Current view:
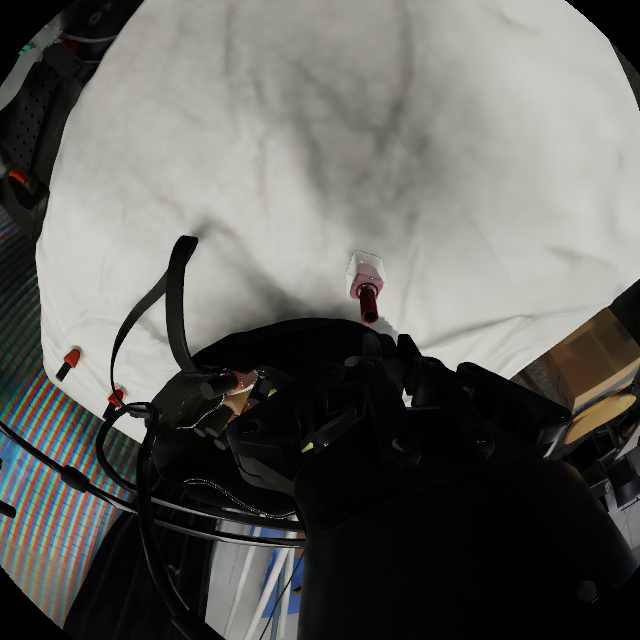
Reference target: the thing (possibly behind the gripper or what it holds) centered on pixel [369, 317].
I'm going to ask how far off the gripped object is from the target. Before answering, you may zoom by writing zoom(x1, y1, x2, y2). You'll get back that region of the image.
zoom(330, 300, 460, 430)
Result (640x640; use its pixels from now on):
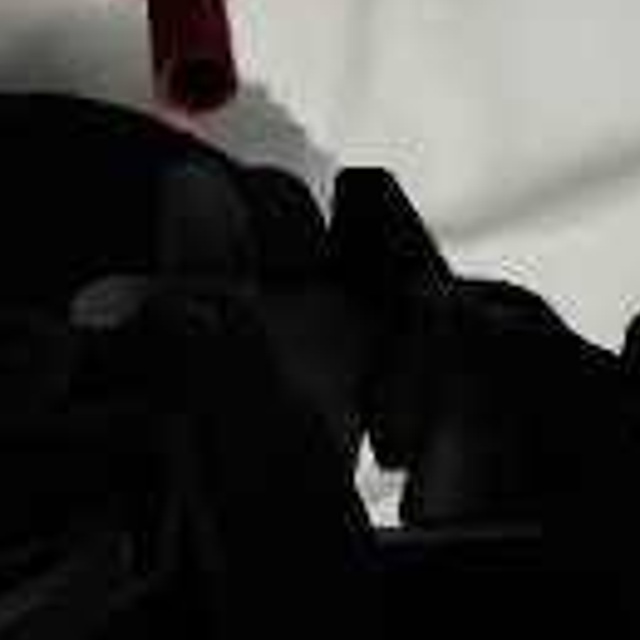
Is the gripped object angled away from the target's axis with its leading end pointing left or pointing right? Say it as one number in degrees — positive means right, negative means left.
-5
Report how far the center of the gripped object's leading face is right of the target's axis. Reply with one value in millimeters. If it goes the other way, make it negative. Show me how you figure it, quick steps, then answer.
Leading end at (257, 221), target at (196, 84)
Gap along the axis ≈ 25.0 mm
Pushed straight on, it lands at (240, 101)
Its miss has a component of 41.6 px right
Scale that way ≈ 6.77 px/mm
Offset = 41.6 / 6.77 = 6.1 mm
Answer: 6.1
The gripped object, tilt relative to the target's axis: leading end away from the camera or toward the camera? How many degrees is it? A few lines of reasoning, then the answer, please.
If it were straight, the gripped object would be seen about 46° from end-on
It's seen about 27° from end-on
Its rear end leans 46 - 27 = 19° toward the camera, so its leading end points away from the camera
Answer: Away, 19 degrees
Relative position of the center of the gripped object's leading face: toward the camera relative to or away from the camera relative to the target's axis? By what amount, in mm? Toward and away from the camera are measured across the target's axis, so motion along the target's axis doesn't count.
Away, 4.2 mm
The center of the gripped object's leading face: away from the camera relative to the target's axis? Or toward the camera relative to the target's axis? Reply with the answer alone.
Away
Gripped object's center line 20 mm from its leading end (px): (281, 291)
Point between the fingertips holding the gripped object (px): (270, 237)
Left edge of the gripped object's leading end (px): (195, 231)
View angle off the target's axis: 40 degrees
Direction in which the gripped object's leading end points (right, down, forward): [0.06, -0.34, 0.94]
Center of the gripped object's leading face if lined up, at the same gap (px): (209, 205)
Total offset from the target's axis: 7.5 mm
